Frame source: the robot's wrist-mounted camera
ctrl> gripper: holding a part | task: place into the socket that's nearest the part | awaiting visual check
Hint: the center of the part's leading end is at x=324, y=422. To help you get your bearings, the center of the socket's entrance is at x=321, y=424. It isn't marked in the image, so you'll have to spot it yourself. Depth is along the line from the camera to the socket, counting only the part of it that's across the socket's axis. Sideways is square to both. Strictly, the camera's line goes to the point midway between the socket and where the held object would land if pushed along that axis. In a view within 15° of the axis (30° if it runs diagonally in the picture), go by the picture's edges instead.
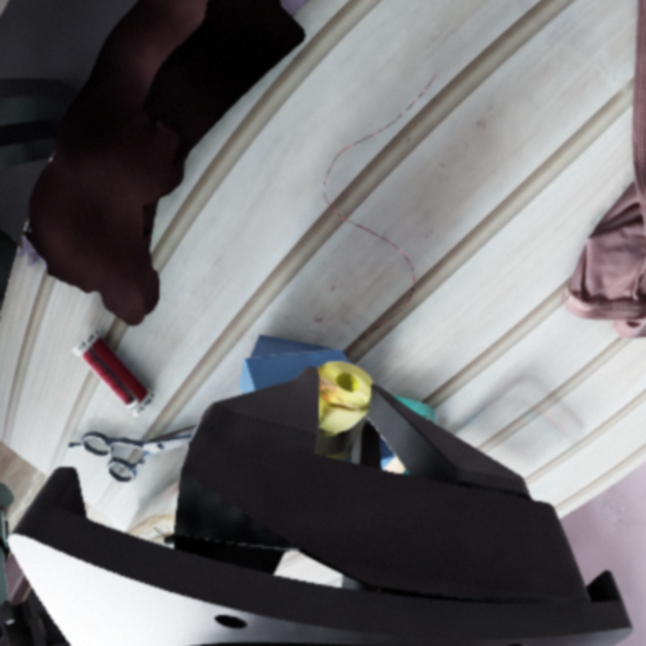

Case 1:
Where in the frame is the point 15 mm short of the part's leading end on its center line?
x=339, y=397
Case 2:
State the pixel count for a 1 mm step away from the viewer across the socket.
2.1
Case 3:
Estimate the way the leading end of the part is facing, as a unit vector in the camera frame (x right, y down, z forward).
[-0.29, 0.66, 0.70]
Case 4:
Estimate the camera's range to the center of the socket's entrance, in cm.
15.2 cm
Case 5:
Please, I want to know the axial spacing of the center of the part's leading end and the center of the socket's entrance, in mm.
3
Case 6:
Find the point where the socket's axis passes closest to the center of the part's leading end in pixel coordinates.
x=323, y=420
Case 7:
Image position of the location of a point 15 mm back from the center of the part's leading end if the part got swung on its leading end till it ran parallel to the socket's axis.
x=337, y=398
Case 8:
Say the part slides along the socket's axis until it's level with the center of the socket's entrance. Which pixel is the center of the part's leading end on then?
x=322, y=426
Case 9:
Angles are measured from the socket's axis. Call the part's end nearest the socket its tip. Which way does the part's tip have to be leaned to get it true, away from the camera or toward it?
Away
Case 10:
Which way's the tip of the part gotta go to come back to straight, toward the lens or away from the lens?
Away
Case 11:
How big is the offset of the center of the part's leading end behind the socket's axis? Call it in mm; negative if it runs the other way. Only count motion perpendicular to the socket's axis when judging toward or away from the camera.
0
